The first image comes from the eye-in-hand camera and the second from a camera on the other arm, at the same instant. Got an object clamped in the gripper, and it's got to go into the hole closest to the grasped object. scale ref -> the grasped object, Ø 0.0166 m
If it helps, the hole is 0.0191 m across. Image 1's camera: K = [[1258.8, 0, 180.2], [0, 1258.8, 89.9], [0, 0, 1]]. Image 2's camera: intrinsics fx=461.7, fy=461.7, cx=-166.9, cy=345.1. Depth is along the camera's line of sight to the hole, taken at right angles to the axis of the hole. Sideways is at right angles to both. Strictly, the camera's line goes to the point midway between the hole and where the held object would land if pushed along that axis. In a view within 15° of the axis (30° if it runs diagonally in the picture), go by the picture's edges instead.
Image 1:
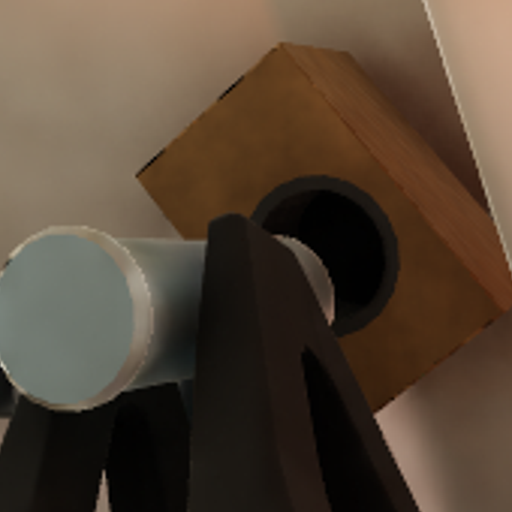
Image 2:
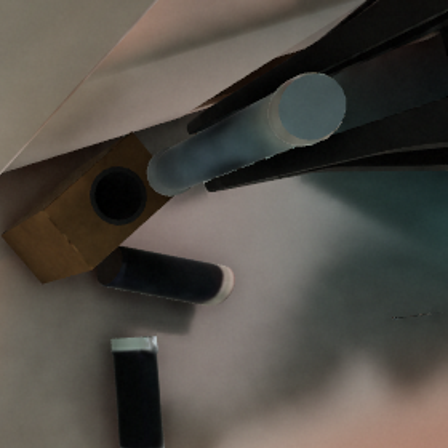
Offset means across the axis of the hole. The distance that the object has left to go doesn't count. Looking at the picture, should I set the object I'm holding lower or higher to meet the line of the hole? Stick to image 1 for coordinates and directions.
higher

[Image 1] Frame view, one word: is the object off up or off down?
down

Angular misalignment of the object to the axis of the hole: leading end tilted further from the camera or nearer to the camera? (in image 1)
nearer

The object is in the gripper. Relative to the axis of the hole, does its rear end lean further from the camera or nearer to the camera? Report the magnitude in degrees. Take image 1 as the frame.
further, 2 deg

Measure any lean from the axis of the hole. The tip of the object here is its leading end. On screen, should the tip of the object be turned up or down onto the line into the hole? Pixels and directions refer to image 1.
up

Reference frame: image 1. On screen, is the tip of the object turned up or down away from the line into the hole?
down
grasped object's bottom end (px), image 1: (274, 301)
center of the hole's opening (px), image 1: (318, 256)
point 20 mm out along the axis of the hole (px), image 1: (274, 274)
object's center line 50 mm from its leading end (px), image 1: (62, 317)
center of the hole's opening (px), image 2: (118, 195)
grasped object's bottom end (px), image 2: (170, 172)
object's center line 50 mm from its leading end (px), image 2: (311, 107)
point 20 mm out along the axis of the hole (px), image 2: (156, 176)
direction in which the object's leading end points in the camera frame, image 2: [0.05, -0.07, 1.00]
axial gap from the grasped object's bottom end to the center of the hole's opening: 22.5 mm
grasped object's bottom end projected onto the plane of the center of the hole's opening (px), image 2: (125, 194)
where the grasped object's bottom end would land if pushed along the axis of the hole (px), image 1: (323, 278)

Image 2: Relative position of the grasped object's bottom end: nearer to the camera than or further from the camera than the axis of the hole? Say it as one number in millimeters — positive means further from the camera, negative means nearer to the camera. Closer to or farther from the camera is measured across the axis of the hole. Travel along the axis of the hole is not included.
3.1

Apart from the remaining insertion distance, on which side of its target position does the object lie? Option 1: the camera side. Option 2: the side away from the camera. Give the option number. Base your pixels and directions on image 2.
2

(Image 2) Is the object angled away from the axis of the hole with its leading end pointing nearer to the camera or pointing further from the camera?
further

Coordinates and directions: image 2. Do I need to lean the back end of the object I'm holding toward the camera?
No.

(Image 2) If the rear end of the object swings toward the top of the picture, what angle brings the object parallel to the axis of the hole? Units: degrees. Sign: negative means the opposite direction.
1
